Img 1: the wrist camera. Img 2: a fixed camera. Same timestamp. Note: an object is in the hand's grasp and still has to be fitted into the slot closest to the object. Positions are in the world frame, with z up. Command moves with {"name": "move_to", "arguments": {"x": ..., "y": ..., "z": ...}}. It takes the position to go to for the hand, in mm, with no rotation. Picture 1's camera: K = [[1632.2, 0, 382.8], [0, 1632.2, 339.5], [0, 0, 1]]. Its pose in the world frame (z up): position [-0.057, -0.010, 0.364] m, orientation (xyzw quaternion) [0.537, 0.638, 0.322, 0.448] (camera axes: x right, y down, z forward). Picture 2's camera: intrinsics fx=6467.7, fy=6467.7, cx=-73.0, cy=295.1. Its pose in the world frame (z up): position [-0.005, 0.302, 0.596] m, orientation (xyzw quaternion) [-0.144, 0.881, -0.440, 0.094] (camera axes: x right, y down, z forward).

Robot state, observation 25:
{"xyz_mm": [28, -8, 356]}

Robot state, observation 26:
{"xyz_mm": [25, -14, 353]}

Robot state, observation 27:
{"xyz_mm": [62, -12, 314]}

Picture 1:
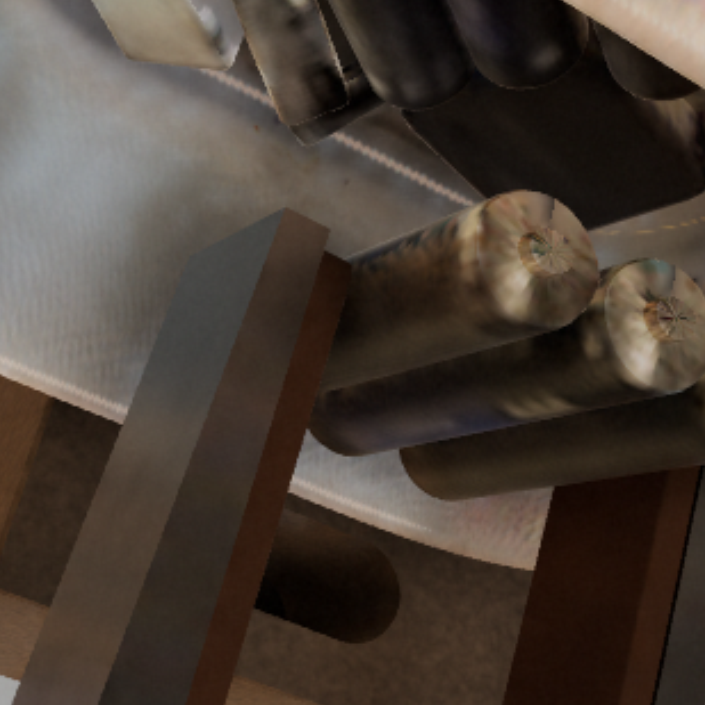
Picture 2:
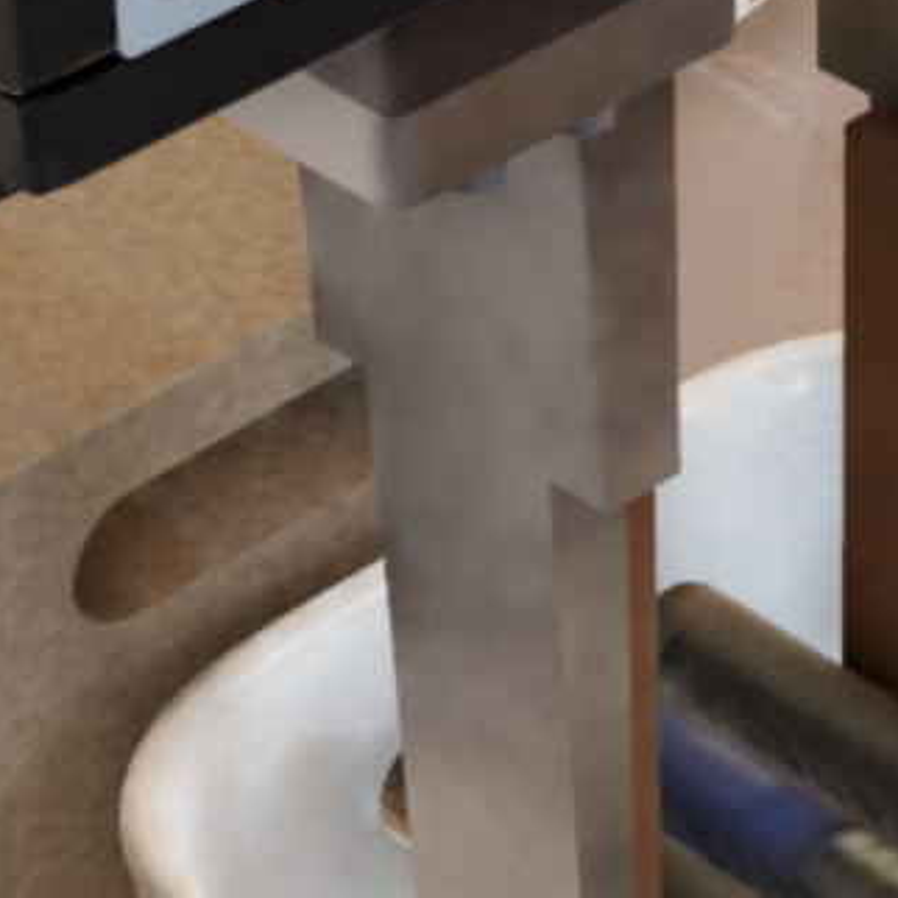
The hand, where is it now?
[62, -12, 314]
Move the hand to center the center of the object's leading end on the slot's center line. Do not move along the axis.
{"name": "move_to", "arguments": {"x": 65, "y": -7, "z": 323}}
